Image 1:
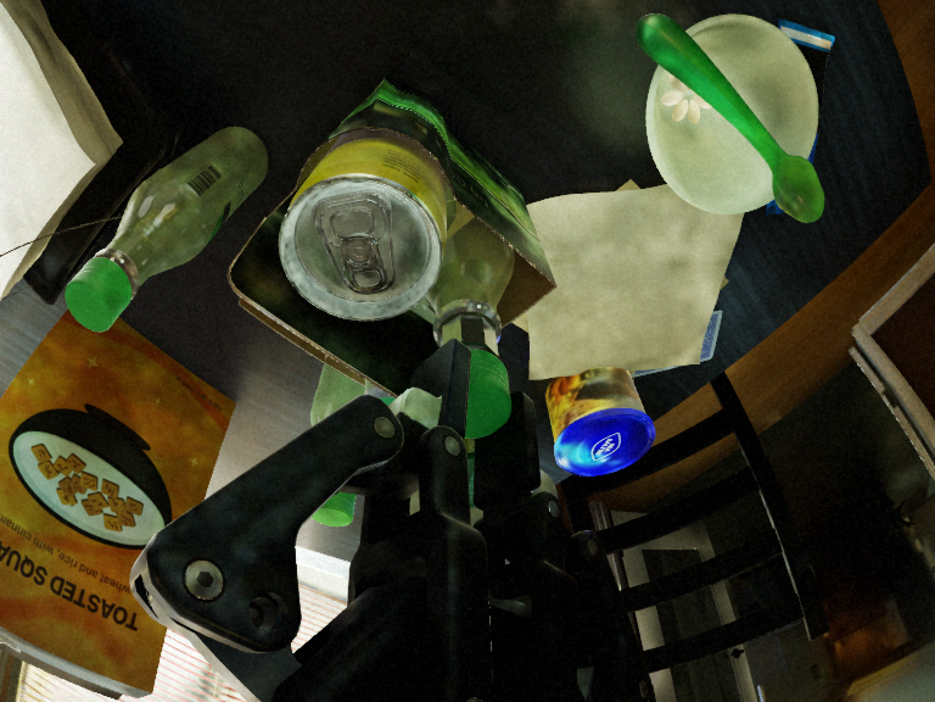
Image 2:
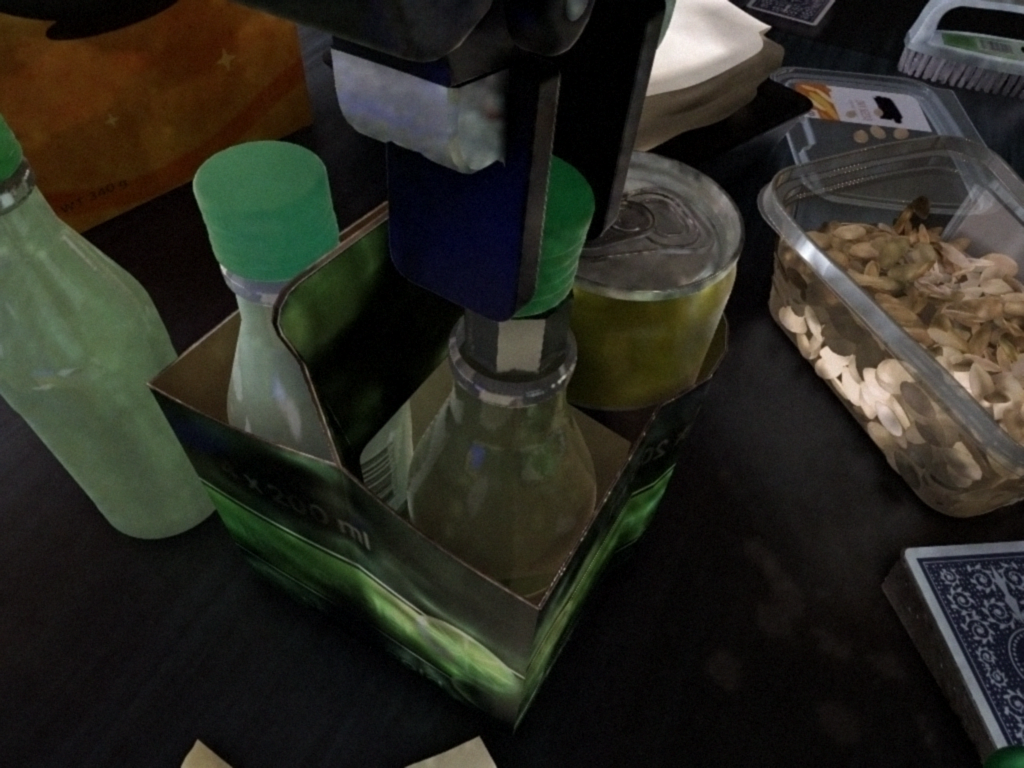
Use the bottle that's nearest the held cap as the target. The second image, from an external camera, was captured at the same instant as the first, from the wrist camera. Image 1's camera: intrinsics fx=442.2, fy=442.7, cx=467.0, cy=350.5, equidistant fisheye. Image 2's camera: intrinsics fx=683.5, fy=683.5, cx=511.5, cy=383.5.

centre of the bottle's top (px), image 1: [469, 363]
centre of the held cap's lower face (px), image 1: [469, 376]
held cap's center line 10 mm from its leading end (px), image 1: [471, 395]
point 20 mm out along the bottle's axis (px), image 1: [472, 407]
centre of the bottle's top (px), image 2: [518, 281]
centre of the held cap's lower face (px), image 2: [498, 271]
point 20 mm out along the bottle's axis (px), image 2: [525, 185]
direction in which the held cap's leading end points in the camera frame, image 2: [-0.18, 0.65, 0.74]
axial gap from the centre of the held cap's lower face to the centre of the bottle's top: 3 mm
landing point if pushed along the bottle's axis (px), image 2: [497, 283]
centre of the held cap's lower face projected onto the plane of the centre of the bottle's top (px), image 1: [469, 371]
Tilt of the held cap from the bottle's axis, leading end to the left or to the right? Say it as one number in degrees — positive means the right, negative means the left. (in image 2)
-7
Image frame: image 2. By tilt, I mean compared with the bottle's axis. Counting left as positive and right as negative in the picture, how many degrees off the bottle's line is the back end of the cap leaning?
-7°
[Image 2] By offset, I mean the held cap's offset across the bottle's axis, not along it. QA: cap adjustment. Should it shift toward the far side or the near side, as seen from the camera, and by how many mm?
Far side, 1 mm
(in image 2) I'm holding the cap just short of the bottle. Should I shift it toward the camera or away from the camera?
I should shift it away from the camera.
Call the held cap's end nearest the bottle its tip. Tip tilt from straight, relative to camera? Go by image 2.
2° toward the camera.
